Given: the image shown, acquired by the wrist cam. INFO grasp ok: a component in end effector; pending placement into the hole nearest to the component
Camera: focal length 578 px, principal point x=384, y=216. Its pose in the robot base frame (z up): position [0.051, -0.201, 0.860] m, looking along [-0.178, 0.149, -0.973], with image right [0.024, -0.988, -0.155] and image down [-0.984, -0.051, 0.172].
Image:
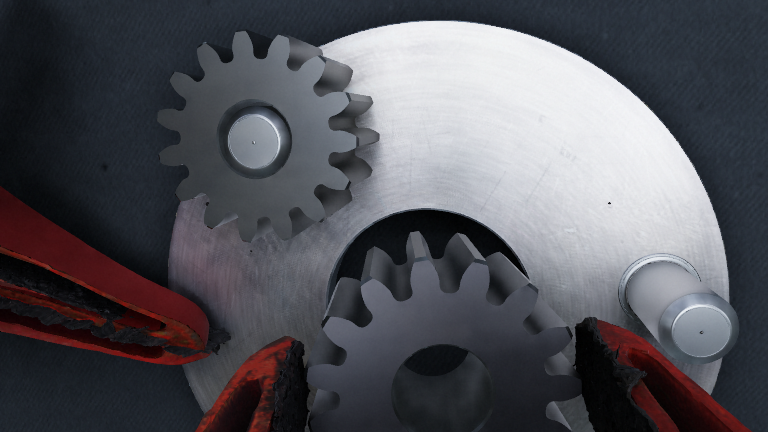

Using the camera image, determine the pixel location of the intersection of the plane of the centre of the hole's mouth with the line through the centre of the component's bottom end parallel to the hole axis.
x=440, y=292
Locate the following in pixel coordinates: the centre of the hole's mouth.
x=427, y=311
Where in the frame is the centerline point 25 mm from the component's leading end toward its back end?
x=443, y=393
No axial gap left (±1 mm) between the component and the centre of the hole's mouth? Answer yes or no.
No
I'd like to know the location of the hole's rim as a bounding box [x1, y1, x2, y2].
[328, 210, 532, 407]
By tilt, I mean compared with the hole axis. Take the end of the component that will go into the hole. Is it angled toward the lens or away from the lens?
Away from the lens
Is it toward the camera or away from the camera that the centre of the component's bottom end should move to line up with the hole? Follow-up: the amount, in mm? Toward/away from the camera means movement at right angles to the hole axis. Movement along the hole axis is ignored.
Away, 5.5 mm
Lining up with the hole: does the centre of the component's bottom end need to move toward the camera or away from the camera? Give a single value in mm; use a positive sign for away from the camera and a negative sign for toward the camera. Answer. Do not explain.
5.5
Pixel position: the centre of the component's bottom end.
x=431, y=338
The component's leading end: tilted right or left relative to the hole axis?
Left
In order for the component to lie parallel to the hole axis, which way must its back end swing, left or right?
Left
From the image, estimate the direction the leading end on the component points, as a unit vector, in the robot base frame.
[-0.05, 0.14, -0.99]
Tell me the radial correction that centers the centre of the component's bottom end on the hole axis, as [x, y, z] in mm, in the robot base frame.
[-5.0, 3.1, 0.0]
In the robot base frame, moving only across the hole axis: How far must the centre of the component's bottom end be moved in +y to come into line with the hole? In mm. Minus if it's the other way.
3.1
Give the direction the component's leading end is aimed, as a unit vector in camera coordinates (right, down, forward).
[0.01, -0.13, 0.99]
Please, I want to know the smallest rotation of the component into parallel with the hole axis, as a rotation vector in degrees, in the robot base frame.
[-8, -3, 0]
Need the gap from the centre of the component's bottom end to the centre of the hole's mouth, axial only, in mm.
29.4 mm
